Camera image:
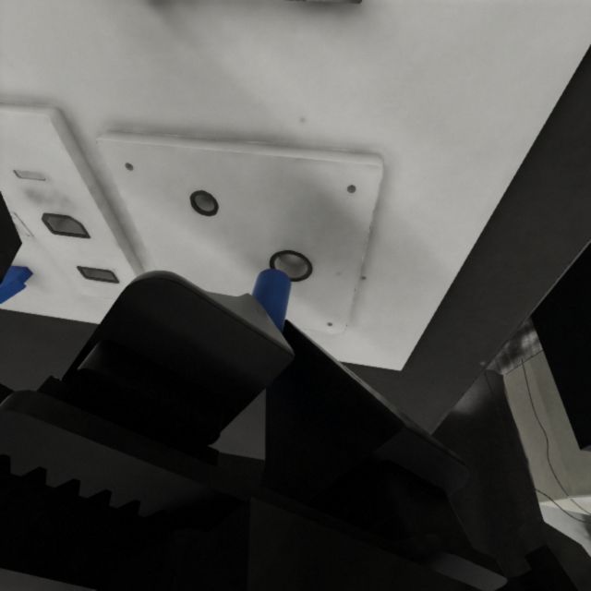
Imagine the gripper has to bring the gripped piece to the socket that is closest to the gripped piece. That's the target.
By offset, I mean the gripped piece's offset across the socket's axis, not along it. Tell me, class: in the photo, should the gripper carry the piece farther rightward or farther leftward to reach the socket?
It should carry it farther rightward.
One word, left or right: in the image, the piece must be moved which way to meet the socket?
right
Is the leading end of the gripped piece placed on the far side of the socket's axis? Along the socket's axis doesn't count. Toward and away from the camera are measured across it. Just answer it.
No
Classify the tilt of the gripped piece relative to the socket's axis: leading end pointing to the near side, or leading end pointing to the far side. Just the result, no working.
Far side
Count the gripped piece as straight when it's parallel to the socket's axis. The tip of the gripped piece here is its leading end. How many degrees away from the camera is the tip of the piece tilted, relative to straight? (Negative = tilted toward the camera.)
10°
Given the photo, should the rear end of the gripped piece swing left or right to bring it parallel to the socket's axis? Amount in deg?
Left, 1 degree
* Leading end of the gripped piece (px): (274, 282)
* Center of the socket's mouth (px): (290, 266)
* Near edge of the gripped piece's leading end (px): (277, 268)
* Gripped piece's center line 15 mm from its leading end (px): (268, 304)
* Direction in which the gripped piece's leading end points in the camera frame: [0.11, -0.64, 0.76]
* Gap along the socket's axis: 15.8 mm
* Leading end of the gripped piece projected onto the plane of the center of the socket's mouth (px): (280, 258)
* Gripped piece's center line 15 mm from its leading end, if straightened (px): (266, 308)
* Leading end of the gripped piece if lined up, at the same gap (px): (284, 290)
